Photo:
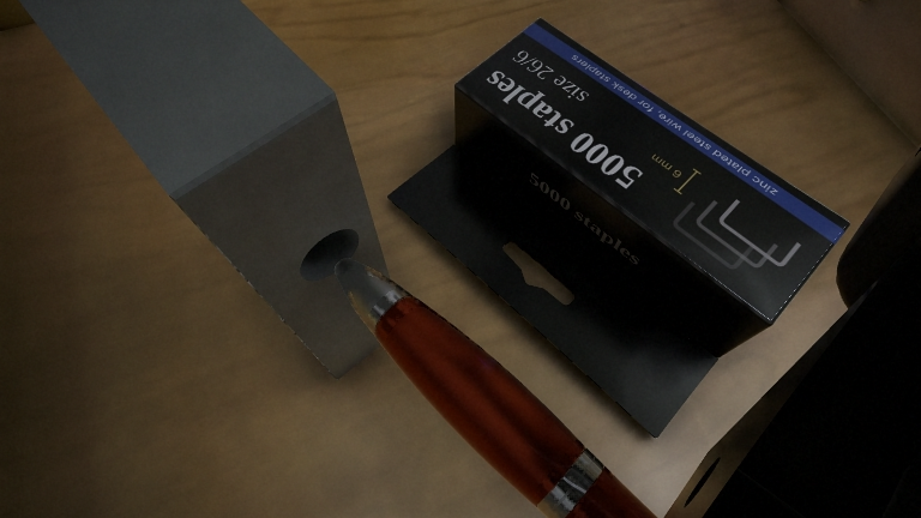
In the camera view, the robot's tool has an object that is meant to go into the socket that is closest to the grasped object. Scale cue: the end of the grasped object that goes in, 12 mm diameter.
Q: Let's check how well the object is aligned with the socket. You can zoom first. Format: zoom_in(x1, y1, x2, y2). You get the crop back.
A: zoom_in(260, 170, 520, 430)
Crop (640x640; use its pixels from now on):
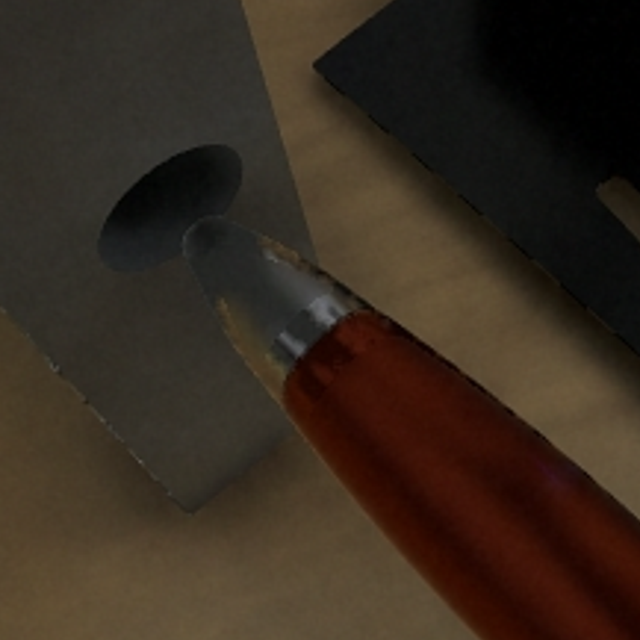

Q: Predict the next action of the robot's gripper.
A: Swing the object's tail end 4 deg left, pivoting on its leading end. Then push it straight in.

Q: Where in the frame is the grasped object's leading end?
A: (199, 232)

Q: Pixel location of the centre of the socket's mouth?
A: (172, 209)

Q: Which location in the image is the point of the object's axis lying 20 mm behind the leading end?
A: (379, 405)

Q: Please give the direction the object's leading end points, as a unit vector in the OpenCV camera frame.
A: [-0.72, -0.61, 0.34]

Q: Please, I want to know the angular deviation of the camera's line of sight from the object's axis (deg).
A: 61

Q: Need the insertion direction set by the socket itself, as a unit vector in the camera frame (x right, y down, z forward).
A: [-0.67, -0.67, 0.33]

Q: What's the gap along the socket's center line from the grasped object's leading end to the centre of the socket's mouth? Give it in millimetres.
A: 3 mm

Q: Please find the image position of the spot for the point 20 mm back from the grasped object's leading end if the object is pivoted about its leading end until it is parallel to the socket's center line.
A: (365, 422)

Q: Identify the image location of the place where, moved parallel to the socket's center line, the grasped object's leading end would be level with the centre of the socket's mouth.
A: (178, 208)

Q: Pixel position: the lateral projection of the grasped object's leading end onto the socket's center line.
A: (194, 234)
